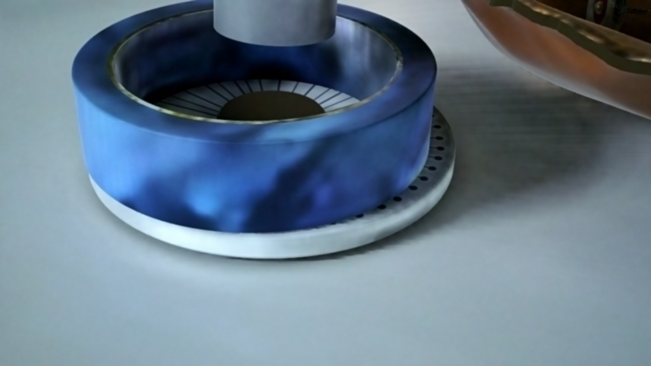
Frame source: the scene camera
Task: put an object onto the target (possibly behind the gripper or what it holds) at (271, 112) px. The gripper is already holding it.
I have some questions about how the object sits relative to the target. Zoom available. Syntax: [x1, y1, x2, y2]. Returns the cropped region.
[200, 0, 410, 210]
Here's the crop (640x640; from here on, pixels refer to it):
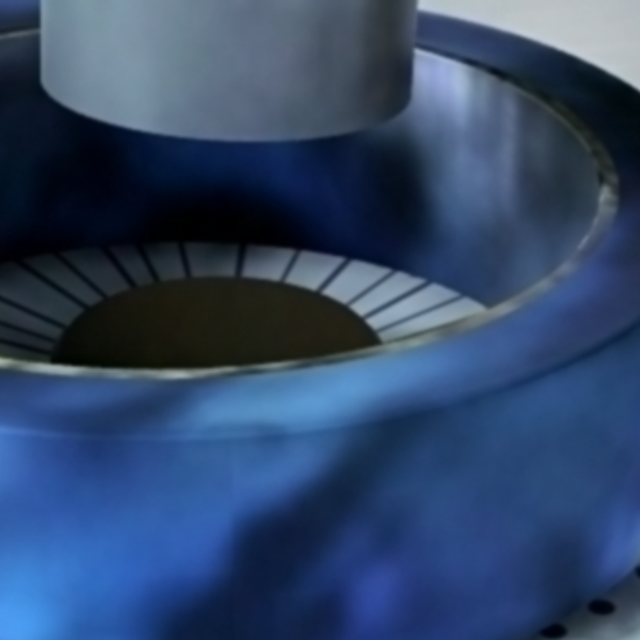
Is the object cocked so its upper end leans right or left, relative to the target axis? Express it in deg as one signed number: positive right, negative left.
+3
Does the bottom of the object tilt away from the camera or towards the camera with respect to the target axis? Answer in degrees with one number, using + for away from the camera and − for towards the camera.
-5
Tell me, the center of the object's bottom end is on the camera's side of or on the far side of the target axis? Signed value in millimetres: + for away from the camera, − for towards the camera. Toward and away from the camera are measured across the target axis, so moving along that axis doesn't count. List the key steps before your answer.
Bottom at [227, 83], target at [218, 344]
Gap along the axis ≈ 22.7 mm
Pushed straight on, it lands at [229, 323]
Its miss has a component of 20.8 px away from the camera
Scale that way ≈ 5.1 px/mm
Offset = 20.8 / 5.1 = 4.1 mm
Answer: +4.1
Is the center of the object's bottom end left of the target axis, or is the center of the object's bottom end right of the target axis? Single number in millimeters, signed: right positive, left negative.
+1.0
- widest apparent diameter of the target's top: 339 px
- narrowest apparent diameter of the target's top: 154 px
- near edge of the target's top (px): [219, 426]
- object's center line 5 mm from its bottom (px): [229, 25]
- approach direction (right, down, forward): [-0.02, 0.85, 0.53]
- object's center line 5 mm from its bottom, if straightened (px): [226, 26]
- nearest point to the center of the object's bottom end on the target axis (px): [215, 101]
